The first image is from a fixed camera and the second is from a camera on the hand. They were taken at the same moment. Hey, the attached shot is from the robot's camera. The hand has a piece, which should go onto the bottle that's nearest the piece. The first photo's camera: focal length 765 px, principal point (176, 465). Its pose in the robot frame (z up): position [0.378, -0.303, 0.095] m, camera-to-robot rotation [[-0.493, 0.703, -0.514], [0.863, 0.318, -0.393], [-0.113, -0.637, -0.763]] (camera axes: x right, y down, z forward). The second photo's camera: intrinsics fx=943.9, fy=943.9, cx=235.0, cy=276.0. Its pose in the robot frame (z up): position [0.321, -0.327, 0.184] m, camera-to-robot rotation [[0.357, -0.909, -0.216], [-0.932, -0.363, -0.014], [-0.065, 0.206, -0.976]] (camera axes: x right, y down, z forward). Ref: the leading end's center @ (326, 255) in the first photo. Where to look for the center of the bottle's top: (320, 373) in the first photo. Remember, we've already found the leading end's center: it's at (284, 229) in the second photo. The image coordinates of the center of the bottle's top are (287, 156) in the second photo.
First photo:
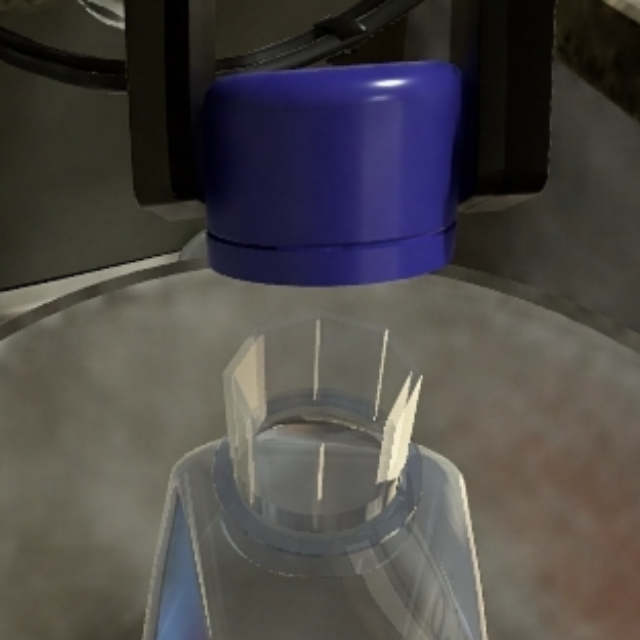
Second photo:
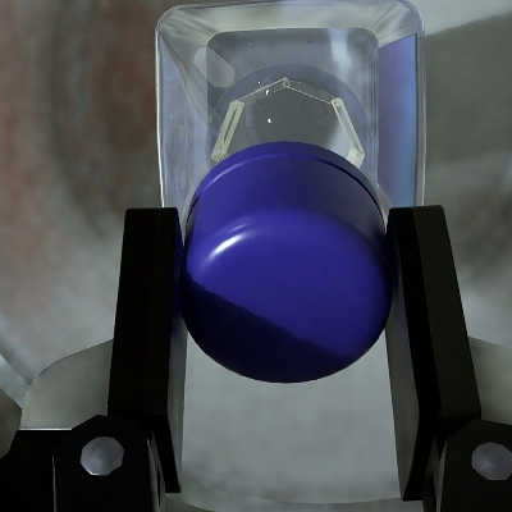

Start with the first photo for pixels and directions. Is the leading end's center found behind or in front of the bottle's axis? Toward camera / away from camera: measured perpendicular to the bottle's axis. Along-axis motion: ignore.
behind
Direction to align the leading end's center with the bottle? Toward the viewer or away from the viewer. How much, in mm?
toward, 10.9 mm
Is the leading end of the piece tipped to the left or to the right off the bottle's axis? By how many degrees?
right, 1°
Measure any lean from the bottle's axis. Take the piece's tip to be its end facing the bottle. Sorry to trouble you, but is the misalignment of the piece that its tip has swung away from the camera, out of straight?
No
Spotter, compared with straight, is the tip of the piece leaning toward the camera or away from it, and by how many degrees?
Toward the camera, 23°
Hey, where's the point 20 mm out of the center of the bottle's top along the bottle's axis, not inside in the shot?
(325, 245)
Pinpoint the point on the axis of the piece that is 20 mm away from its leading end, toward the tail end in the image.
(331, 86)
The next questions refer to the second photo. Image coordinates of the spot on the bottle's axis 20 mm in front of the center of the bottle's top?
(285, 167)
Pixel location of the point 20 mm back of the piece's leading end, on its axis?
(284, 303)
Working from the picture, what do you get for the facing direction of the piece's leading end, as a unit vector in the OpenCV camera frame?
[0.04, -0.57, 0.82]
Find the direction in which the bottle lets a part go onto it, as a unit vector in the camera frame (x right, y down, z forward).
[0.07, -0.21, 0.98]
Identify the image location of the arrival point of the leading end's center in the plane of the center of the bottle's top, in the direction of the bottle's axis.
(285, 219)
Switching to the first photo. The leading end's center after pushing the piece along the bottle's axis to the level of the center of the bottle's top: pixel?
(323, 320)
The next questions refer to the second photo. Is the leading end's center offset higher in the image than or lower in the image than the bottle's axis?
lower
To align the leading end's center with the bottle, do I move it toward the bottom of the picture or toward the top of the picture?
up
